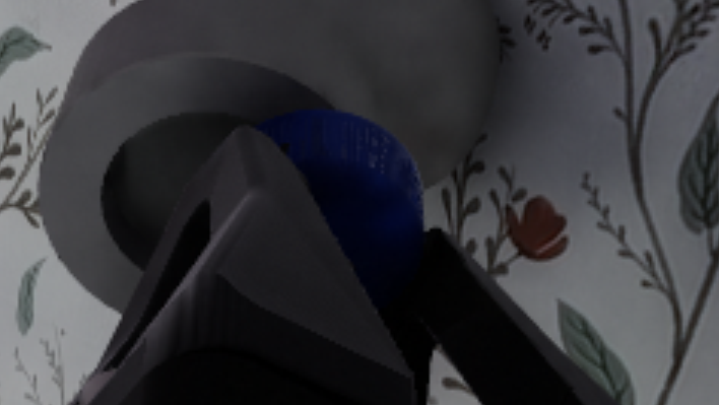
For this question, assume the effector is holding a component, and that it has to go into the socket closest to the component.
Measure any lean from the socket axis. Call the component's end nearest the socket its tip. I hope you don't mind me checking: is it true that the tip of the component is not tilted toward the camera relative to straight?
No
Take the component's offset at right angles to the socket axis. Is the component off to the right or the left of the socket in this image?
The right
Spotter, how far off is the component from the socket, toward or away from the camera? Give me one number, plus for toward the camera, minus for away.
+4.7 mm
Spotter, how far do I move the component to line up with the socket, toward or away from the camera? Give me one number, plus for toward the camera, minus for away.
-4.7 mm
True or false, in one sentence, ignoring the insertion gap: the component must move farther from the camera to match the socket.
True, it must move farther from the camera.
